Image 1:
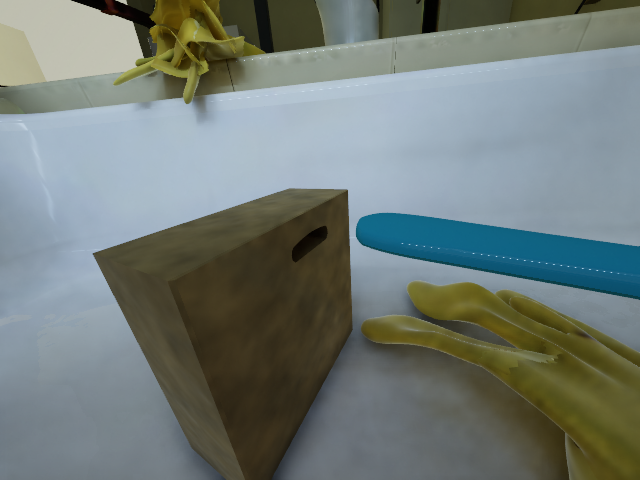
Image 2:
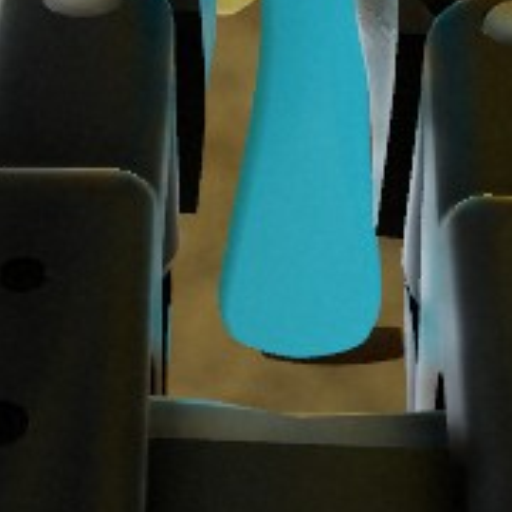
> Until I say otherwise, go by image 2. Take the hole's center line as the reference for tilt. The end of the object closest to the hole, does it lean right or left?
It leans left.
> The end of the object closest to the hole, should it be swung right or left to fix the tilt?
It should be swung right.
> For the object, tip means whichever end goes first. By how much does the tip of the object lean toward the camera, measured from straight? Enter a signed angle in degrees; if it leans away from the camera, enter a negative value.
-2°
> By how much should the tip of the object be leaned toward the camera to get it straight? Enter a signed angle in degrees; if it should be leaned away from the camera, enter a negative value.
2°
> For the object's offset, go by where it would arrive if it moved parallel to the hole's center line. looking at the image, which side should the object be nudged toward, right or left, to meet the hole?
right
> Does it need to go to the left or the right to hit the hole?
right
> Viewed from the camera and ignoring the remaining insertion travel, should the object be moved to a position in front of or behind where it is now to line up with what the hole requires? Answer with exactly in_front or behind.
behind
